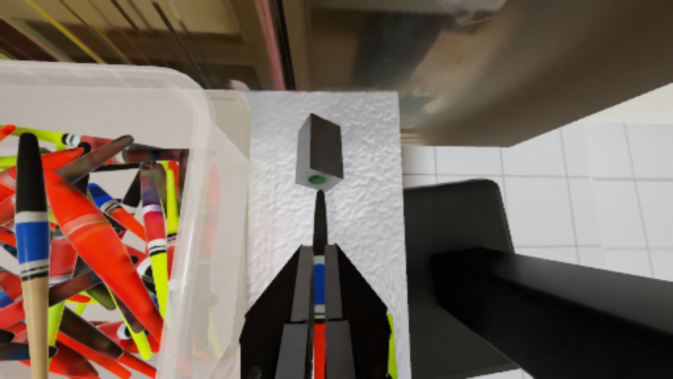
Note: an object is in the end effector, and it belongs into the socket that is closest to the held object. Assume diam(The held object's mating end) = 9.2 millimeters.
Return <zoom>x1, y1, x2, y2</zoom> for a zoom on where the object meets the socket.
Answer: <zoom>250, 140, 390, 280</zoom>
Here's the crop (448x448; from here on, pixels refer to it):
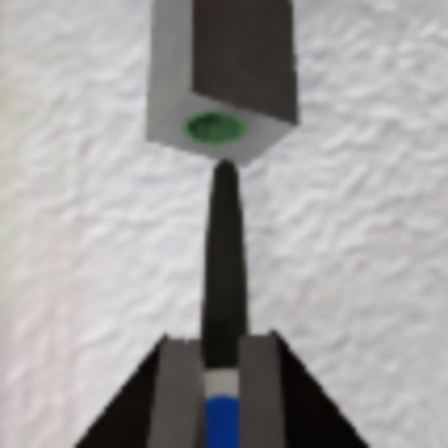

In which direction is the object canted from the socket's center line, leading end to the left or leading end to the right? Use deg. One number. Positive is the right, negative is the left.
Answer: 0

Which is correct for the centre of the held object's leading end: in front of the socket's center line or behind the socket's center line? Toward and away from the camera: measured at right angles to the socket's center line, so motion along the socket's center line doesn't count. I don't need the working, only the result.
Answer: Behind

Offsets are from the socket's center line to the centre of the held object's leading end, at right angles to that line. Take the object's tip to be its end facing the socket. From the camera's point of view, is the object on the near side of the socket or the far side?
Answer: The far side.

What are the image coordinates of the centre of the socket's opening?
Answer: (214, 128)

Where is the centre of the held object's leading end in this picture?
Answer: (225, 163)

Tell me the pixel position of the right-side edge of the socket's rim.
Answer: (241, 128)

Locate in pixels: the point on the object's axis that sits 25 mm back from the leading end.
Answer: (225, 280)

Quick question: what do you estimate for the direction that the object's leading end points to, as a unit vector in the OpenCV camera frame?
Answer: [-0.04, -0.88, 0.47]

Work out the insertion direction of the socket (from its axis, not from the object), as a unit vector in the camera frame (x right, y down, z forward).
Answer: [-0.04, -0.88, 0.48]

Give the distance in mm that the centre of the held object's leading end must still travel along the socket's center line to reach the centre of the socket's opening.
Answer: 4.3 mm

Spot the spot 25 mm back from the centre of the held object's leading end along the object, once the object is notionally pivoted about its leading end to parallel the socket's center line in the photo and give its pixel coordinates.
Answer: (225, 279)

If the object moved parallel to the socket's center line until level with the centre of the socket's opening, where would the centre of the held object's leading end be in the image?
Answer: (225, 145)
